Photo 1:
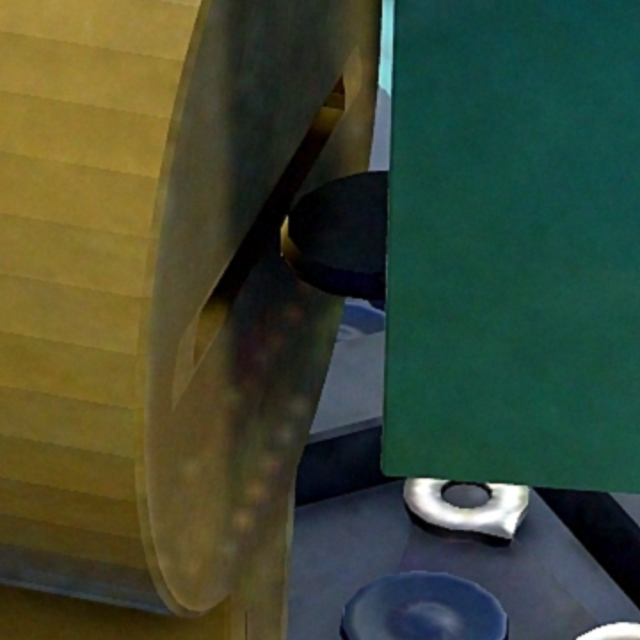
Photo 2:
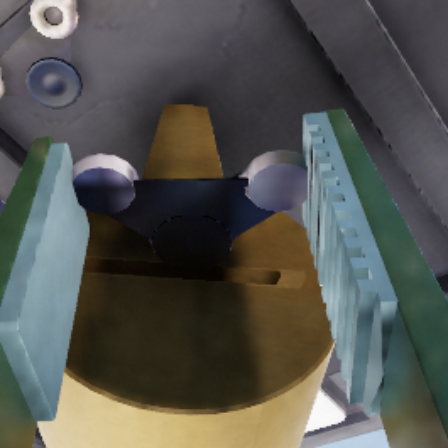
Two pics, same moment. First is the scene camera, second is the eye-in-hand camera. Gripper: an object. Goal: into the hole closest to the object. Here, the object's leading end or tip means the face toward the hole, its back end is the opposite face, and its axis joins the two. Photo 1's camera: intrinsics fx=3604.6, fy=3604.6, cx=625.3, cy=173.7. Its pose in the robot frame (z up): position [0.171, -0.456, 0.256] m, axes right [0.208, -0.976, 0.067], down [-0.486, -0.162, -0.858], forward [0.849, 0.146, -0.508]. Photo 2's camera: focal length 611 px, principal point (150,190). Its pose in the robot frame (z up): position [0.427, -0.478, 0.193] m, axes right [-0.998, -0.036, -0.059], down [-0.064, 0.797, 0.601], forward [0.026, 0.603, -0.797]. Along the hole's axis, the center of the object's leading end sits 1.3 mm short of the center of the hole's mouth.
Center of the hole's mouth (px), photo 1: (274,209)
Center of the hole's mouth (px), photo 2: (180,271)
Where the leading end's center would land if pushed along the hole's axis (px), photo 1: (265,224)
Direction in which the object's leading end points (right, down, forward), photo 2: [0.05, 0.75, 0.65]
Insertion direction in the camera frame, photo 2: [-0.04, 0.80, 0.60]
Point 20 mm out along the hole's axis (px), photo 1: (503,248)
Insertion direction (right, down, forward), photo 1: [-0.98, -0.16, 0.15]
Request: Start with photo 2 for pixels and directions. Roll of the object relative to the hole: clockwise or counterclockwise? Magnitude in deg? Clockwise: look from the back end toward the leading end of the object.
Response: Counterclockwise, 1.2°
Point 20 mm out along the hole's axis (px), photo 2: (187,200)
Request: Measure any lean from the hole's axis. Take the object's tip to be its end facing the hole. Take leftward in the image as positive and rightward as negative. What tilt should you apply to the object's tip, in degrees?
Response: 4.6°
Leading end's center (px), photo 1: (280,227)
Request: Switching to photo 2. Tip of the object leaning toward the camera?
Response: No
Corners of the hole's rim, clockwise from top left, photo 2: (82,257), (279,270), (282,285), (79,271)
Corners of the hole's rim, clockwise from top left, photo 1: (346,66), (344,110), (193,369), (194,322)
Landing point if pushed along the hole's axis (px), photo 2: (191,271)
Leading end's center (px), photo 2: (192,267)
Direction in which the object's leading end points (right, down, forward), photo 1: [-0.99, -0.06, 0.11]
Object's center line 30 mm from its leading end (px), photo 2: (190,160)
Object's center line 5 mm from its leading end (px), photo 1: (339,230)
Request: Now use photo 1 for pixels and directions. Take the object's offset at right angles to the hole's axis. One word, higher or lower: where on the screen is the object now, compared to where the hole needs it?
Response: lower
